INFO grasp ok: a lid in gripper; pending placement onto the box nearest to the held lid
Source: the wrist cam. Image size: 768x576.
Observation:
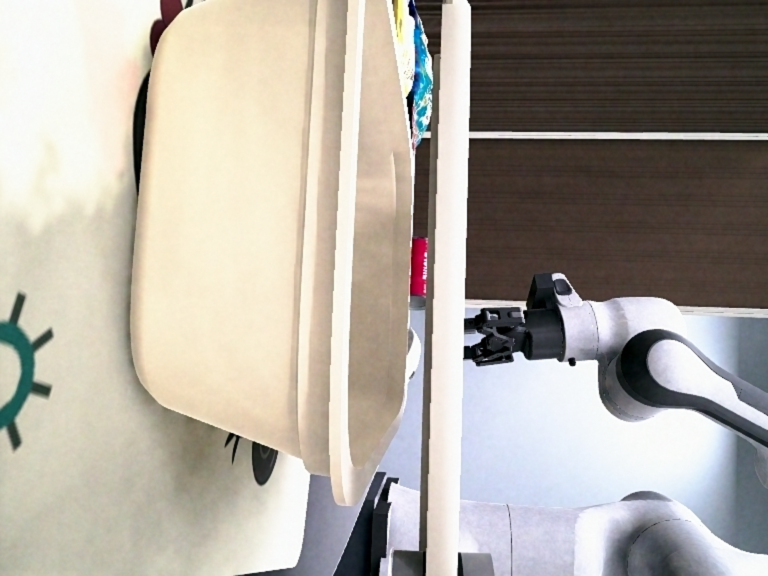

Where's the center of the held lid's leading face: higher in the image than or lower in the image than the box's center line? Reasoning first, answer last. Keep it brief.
Leading end at (433, 314), box at (394, 253)
Gap along the axis ≈ 12.8 mm
Pushed straight on, it lands at (392, 313)
Its miss has a component of 59.7 px toward the bottom of the picture
Scale that way ≈ 3.16 px/mm
Offset = 59.7 / 3.16 = 18.9 mm
Final answer: Lower
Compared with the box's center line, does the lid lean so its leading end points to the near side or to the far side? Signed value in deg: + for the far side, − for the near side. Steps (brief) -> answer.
If it were straight, the lid would be seen about 89° from end-on
It's seen about 89° from end-on
Its rear end leans 89 - 89 = 0°
Final answer: 0
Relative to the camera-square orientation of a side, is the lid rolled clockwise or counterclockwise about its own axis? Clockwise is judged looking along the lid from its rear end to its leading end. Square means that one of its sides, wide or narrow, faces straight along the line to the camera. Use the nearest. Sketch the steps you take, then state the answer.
Across its leading end, its midline runs from (427, 519) to (438, 118)
Square to the camera, that would run from (427, 517) to (438, 117)
So it's rolled about 2° clockwise
Final answer: Clockwise
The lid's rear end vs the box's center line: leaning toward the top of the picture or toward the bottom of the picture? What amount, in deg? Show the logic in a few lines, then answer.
Leading end at (433, 314)
10 mm back along its center line: (465, 315)
If it were straight, that would be at (465, 315)
The difference has a component of 0.1 px toward the top of the picture
At about 3.19 px/mm, that's 0.1 / 3.19 = 0.0 mm
Its rear end leans asin(0.0 / 10) = 0° that way
Final answer: 0°
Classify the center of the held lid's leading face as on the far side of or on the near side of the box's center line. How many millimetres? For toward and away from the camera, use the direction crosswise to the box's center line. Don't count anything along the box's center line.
Unclear from this view: somewhere between 11.0 mm to the near side and 3.0 mm to the far side. I'd look again from closer, or from another side.
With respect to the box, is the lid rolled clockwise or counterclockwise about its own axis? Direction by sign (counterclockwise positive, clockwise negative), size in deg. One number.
+2
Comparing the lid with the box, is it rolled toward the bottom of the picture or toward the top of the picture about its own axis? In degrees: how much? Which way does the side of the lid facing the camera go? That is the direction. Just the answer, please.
Down, 2°
